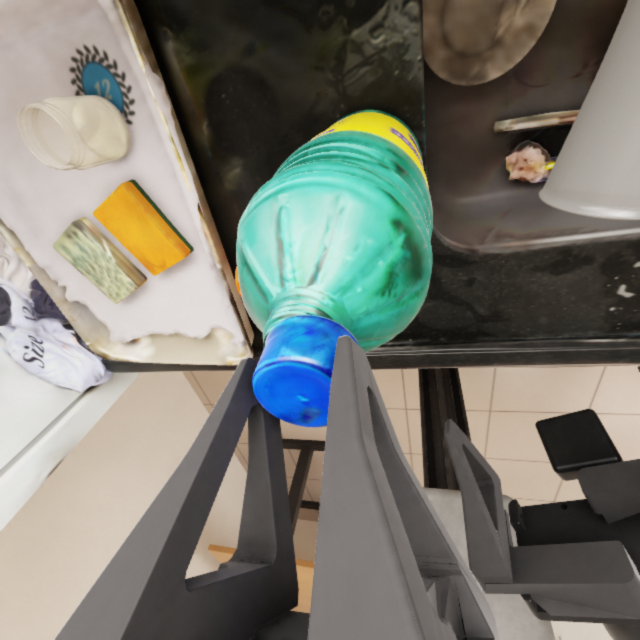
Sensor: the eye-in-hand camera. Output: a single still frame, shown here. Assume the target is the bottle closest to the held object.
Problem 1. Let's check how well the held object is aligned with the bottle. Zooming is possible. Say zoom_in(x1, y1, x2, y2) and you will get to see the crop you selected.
zoom_in(240, 260, 430, 450)
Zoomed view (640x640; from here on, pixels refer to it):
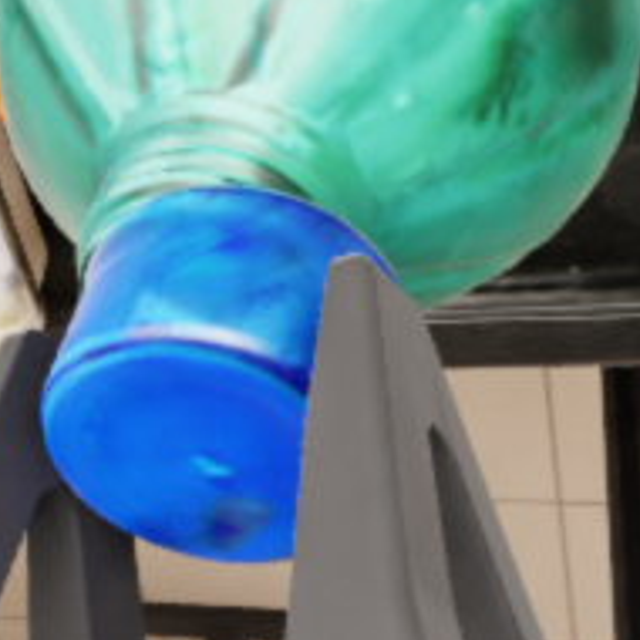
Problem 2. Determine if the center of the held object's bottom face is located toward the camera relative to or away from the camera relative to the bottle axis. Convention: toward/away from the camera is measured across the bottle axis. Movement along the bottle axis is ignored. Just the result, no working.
Toward
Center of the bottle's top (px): [193, 315]
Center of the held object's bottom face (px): [249, 313]
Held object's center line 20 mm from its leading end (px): [205, 461]
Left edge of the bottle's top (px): [75, 274]
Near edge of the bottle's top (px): [222, 225]
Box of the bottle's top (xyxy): [74, 216, 315, 402]
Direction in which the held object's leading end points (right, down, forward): [0.19, -0.59, 0.78]
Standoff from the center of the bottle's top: 1.7 mm
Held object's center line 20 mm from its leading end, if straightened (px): [201, 460]
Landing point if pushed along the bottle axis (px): [252, 303]
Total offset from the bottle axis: 7.4 mm
